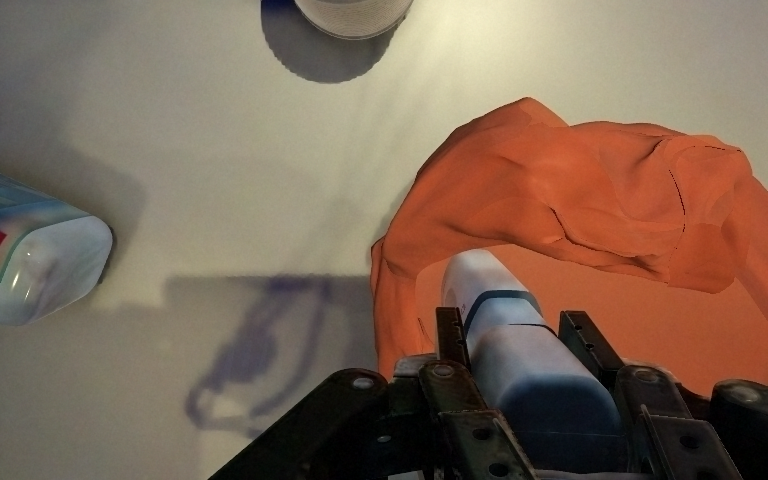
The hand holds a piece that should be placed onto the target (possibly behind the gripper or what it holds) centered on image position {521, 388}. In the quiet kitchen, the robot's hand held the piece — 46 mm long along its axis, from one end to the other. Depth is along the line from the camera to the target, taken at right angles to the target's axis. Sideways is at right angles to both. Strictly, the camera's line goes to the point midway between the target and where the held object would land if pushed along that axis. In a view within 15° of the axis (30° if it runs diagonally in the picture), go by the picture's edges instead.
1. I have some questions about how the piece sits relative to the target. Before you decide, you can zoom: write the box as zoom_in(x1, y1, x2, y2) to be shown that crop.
zoom_in(390, 250, 620, 480)
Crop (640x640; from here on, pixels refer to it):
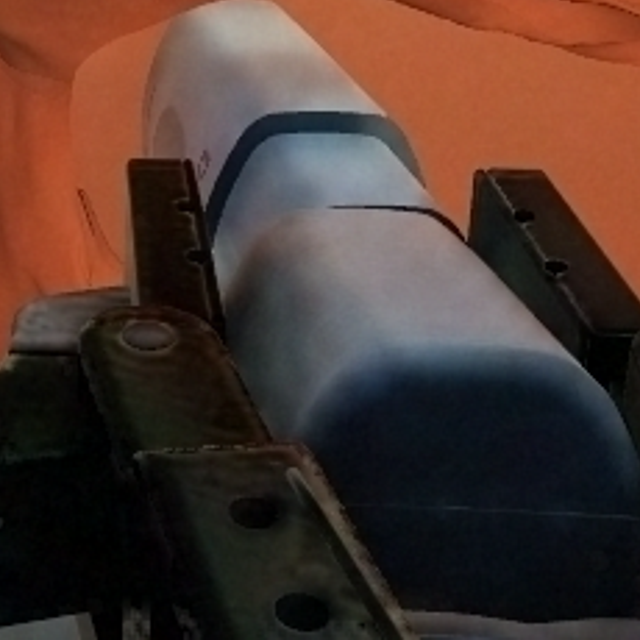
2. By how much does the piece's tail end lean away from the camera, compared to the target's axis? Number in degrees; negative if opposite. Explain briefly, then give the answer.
If it were straight, the piece would be seen about 29° from end-on
It's seen about 23° from end-on
Its tail end leans 29 - 23 = 6° nearer to the camera, so its leading end points further from the camera
Final answer: -6
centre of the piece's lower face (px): (346, 423)
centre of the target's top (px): (365, 385)
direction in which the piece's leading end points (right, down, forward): [0.05, -0.08, 1.00]
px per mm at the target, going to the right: 9.5
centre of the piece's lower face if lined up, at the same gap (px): (379, 410)
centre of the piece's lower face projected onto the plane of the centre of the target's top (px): (334, 398)
